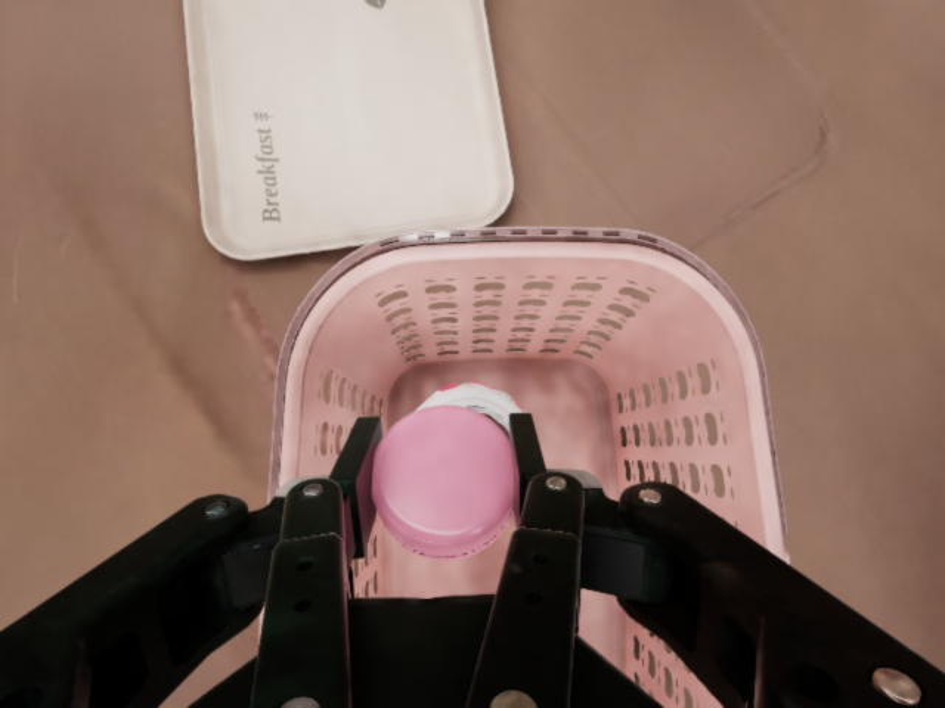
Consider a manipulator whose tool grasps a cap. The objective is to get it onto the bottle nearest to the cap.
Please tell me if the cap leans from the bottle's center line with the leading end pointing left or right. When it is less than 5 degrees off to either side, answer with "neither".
neither
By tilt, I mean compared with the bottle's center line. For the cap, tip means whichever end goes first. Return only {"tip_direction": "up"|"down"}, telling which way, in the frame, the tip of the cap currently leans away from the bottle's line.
{"tip_direction": "down"}
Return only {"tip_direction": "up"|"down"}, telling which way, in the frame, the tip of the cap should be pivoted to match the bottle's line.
{"tip_direction": "up"}
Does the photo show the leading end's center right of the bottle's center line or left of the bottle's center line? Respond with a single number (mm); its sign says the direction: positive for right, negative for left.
-7
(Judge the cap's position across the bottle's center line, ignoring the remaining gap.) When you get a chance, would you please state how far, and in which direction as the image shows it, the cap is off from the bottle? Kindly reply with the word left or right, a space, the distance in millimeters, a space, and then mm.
left 7 mm
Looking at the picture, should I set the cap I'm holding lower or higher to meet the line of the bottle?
higher
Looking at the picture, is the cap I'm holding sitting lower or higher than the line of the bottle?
lower
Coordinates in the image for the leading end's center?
(446, 488)
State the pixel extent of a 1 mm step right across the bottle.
3.1
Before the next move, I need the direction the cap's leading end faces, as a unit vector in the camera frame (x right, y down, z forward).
[0.02, 0.54, 0.84]
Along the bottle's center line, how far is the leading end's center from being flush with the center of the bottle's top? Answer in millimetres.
Hard to tell from nearly end-on: probably 14 to 34 mm. A side view would help.
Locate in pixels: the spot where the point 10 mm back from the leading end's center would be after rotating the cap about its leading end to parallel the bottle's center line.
(445, 492)
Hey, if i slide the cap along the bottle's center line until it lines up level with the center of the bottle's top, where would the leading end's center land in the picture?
(449, 482)
